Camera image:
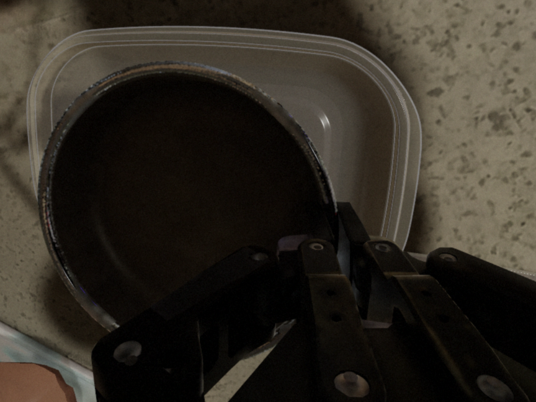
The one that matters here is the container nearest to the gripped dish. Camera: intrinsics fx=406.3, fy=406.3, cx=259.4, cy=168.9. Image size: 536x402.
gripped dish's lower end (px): (198,206)
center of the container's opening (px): (197,170)
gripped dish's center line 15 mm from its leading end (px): (186,216)
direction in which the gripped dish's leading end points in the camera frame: [0.21, -0.23, 0.95]
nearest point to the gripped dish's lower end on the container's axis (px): (161,191)
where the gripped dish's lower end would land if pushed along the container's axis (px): (228,181)
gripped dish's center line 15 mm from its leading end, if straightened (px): (185,216)
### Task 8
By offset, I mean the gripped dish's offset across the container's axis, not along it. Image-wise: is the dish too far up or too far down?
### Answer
Too far down
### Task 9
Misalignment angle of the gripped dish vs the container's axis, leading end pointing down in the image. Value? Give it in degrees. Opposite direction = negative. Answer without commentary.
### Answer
1
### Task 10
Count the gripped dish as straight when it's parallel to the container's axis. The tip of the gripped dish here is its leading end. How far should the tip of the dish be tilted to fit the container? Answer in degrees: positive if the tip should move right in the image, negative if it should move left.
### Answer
+3°
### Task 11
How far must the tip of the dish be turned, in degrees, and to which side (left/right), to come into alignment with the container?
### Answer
3 degrees, right
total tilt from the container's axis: 3°
